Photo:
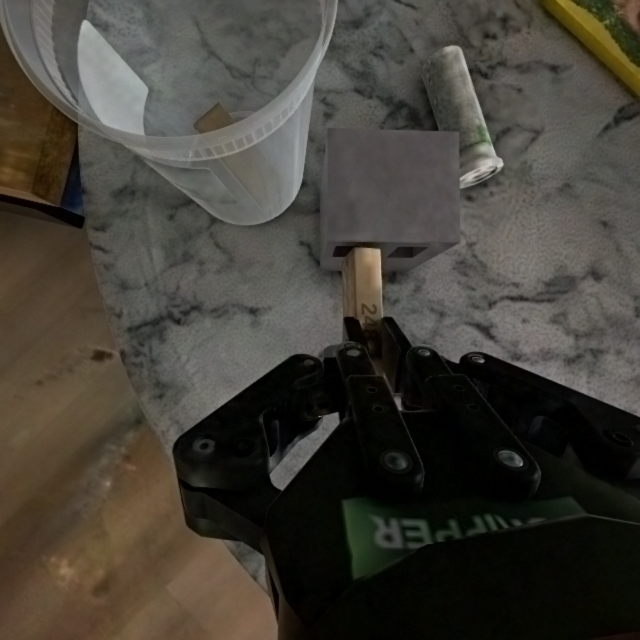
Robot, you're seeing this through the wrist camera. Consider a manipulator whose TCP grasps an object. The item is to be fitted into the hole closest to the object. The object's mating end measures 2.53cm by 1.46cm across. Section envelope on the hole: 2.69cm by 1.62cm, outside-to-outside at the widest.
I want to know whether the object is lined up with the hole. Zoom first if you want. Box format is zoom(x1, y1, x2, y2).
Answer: zoom(270, 210, 410, 350)
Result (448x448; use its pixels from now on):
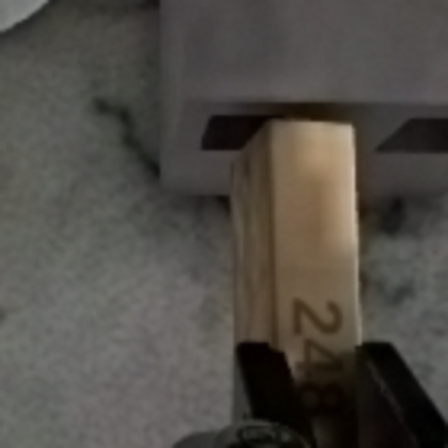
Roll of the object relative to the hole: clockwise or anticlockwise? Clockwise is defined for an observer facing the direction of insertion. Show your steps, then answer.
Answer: Across its leading end, its midline runs from x=247, y=140 to x=328, y=145
Matched to the hole, that would run from x=245, y=142 to x=330, y=143
So it's rolled about 8° clockwise
=> Clockwise
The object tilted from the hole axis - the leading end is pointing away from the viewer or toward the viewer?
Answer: Away
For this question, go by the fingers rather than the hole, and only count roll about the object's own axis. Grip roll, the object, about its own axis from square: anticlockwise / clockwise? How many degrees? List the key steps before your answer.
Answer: Across its leading end, its midline runs from x=247, y=140 to x=328, y=145
Square in the fingers, that would run from x=245, y=142 to x=330, y=143
So it's rolled about 7° clockwise
=> 7° clockwise
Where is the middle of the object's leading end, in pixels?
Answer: x=288, y=143
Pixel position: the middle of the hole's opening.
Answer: x=249, y=134
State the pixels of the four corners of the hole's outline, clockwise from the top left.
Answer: x=210, y=114, x=310, y=115, x=283, y=151, x=197, y=150
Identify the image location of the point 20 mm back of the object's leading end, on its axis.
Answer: x=289, y=260
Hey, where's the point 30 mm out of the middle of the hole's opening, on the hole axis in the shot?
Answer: x=250, y=305
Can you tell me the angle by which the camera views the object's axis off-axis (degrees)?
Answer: 73
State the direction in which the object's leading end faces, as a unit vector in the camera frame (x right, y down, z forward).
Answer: [0.00, -0.99, 0.11]
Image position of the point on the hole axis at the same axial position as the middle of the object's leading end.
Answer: x=249, y=153
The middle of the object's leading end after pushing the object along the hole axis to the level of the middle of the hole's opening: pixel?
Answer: x=288, y=123
